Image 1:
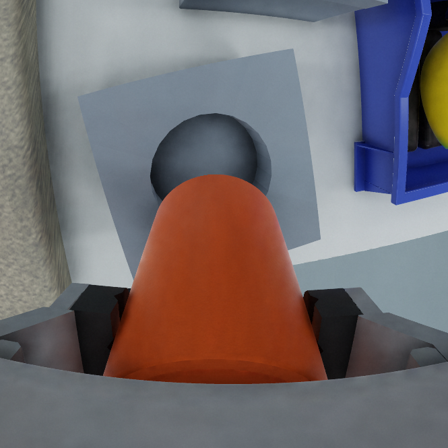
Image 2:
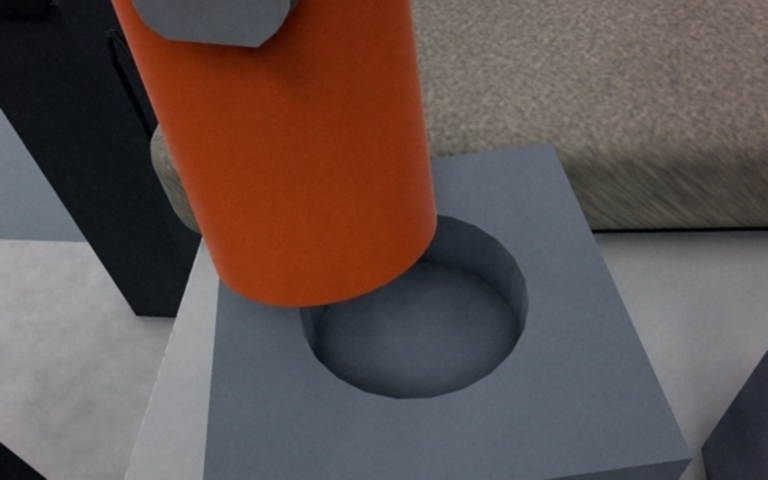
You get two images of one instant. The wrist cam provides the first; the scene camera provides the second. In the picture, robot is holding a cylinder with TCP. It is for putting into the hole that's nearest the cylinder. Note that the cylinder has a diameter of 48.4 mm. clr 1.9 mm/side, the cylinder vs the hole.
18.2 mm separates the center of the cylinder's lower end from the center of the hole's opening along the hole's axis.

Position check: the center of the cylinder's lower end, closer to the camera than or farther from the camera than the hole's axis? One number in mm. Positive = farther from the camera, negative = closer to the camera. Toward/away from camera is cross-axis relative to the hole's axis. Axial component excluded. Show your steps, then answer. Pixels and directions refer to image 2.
Image 2: leading end at (325, 233), hole at (412, 295)
Image 1: leading end at (215, 232), hole at (212, 175)
Let g be the gap along the axis, d the offset away from image 2's camera, and s the offset to the right in image 2
s ≈ -16.9 mm
In image 2 it looks 14.9 mm out along the axis: 0.6 g + 0.8 d + 0.08 s = 14.9
In image 1 it looks -13.1 mm across the axis (right is positive): -0.91 d + 0.41 s = -13.1
Solving: g = 18.0 mm, d = 6.8 mm
Answer: 6.8
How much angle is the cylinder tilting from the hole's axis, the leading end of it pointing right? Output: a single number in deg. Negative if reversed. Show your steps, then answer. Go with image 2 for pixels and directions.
Leading end at (325, 233)
30 mm back along its center line: (293, 104)
If it were straight, that would be at (299, 122)
The difference has a component of 5.6 px left
At about 5.42 px/mm, that's 5.6 / 5.42 = 1.0 mm
Its back end leans asin(1.0 / 30) = 2° that way, so its leading end points right
Answer: 2
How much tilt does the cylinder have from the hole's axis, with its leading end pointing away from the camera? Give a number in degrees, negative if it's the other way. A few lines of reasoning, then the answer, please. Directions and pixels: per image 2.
If it were straight, the cylinder would be seen about 43° from end-on
It's seen about 56° from end-on
Its back end leans 56 - 43 = 13° farther from the camera, so its leading end points closer to the camera
Answer: -13
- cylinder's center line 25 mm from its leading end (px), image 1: (215, 267)
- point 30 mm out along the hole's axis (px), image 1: (230, 197)
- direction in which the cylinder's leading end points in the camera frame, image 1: [0.02, -0.34, 0.94]
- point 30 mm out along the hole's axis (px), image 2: (403, 203)
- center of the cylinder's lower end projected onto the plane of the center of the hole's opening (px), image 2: (337, 284)
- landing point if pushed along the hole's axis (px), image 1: (207, 216)
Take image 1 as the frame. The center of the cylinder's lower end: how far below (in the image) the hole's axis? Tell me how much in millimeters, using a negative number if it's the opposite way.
18.0
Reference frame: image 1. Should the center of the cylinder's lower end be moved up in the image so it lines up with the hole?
yes
